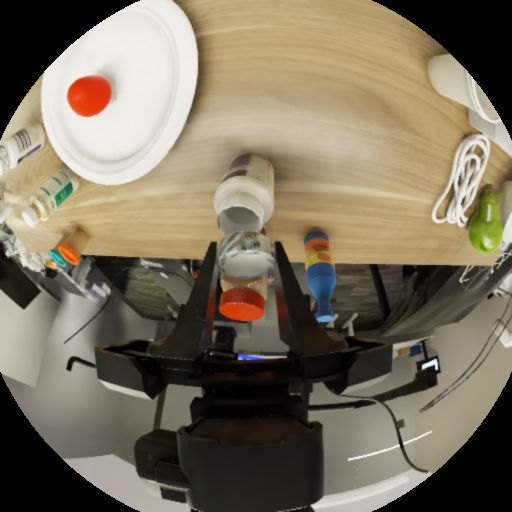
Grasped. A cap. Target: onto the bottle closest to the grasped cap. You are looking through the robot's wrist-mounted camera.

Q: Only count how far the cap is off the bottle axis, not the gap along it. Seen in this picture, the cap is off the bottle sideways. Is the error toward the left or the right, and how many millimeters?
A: Toward the right, 6.6 mm

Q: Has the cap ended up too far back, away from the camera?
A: Yes

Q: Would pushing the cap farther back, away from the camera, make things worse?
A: Yes

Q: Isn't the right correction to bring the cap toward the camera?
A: Yes

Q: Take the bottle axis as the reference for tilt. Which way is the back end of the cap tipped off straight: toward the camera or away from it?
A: The back end is tipped away from the camera.

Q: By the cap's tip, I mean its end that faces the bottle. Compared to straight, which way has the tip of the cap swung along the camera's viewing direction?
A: Toward the camera

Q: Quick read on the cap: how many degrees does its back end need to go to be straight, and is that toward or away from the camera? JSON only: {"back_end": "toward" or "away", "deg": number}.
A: {"back_end": "toward", "deg": 10}

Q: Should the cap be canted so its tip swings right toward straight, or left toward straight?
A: Right

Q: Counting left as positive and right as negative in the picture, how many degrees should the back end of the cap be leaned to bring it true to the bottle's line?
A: 9°
